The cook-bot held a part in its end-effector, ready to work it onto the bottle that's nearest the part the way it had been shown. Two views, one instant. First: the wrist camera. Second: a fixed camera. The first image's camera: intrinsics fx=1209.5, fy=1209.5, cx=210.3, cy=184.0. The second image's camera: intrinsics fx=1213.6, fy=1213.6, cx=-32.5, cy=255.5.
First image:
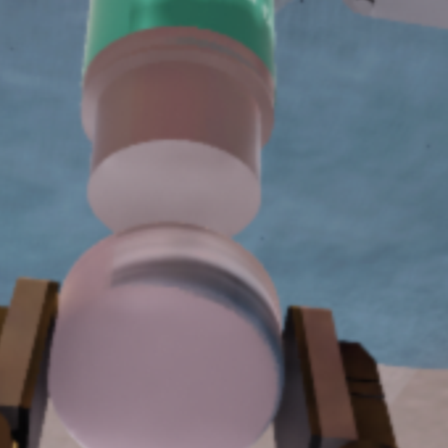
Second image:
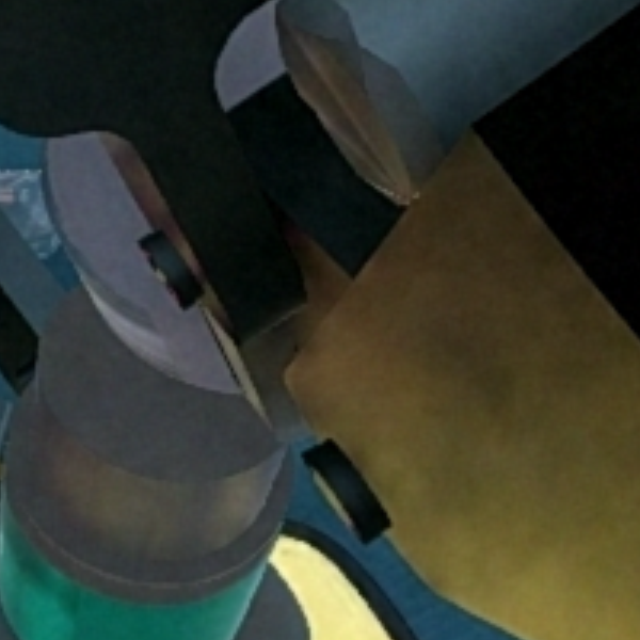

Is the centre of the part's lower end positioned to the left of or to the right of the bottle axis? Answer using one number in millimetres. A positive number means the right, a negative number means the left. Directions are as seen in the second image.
5.3

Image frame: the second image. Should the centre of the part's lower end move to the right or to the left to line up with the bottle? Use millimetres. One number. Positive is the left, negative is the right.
5.3

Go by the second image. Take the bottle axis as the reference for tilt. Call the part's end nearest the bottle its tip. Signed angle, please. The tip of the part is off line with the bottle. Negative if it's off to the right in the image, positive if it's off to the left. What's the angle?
-16°

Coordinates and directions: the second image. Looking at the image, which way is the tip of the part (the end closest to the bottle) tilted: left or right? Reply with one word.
right

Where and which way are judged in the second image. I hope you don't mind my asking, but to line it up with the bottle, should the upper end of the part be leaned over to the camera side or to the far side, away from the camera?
Far side

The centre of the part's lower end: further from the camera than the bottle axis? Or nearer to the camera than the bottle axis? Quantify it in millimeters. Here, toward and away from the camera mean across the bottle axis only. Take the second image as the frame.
Further, 6.3 mm

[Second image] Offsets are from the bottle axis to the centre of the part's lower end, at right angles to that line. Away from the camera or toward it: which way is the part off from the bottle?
away

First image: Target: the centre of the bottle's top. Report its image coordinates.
[174, 198]

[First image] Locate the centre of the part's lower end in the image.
[168, 318]

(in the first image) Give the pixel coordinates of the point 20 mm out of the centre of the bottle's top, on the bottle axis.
[169, 289]

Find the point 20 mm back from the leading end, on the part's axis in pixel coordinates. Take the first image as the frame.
[165, 386]

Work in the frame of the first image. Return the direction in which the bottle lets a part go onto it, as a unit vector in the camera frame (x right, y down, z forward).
[0.02, -0.78, 0.63]

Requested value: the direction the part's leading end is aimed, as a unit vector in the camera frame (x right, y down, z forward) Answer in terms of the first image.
[0.00, -0.45, 0.89]

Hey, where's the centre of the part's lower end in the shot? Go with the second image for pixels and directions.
[261, 223]

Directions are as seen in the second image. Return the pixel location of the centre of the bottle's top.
[170, 363]

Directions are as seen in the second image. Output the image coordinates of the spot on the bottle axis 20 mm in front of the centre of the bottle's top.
[199, 255]

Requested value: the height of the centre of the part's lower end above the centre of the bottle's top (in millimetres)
20.6 mm

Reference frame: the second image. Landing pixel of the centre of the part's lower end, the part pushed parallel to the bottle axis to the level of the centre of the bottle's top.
[225, 335]

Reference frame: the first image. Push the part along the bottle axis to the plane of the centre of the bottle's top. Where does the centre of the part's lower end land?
[174, 225]
